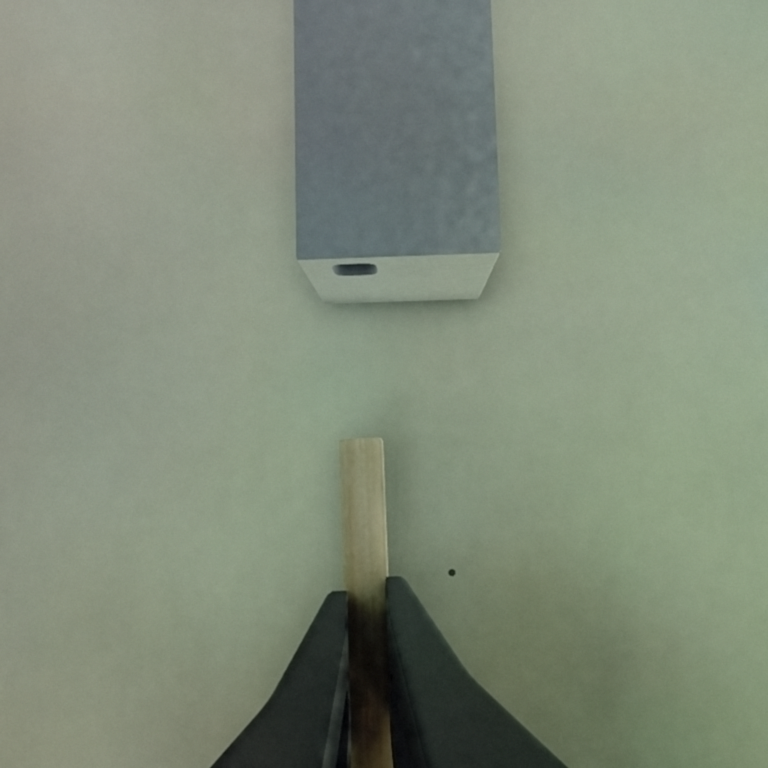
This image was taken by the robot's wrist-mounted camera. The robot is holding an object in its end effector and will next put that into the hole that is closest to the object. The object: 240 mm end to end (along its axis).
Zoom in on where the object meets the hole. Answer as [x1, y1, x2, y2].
[110, 180, 550, 620]
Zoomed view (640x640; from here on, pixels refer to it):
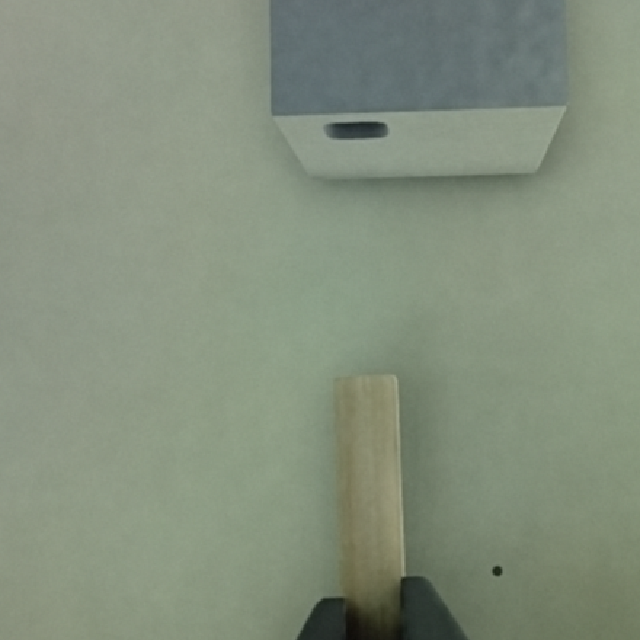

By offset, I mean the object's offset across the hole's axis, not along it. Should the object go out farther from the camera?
Yes

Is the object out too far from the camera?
No

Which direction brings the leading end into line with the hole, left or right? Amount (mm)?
0 mm

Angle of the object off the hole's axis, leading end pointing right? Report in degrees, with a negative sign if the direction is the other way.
-0.9

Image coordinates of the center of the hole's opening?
(356, 130)

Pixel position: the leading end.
(365, 376)

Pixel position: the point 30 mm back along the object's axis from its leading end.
(374, 631)

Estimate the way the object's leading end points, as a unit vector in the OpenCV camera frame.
[-0.04, -0.99, 0.10]

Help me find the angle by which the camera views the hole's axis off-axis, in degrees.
74.2°

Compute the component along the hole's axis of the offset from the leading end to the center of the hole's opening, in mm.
31 mm

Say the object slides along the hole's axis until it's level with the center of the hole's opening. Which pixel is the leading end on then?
(360, 125)
